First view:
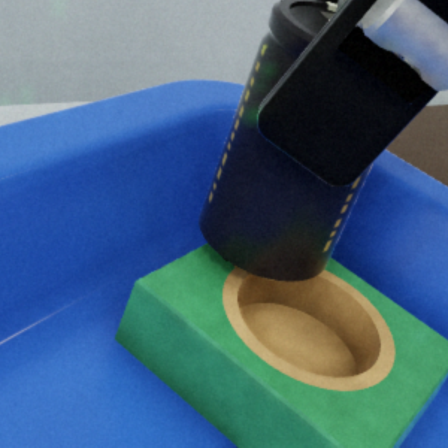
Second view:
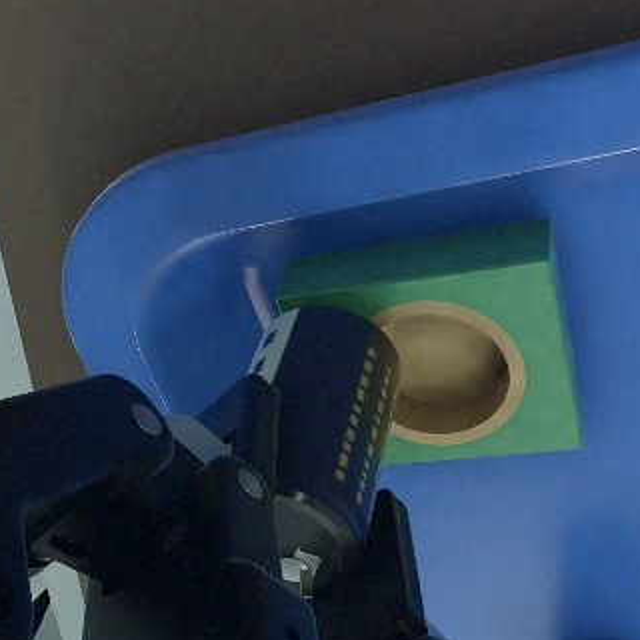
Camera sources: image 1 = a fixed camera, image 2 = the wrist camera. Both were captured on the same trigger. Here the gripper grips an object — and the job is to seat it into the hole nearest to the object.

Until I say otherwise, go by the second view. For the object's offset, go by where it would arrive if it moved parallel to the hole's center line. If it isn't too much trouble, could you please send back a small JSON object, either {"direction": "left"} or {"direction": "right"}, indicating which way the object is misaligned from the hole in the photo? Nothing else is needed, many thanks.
{"direction": "left"}
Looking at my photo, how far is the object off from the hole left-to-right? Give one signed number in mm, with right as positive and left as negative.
-21.6 mm
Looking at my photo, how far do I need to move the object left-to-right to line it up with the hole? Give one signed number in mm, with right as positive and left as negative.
+21.6 mm
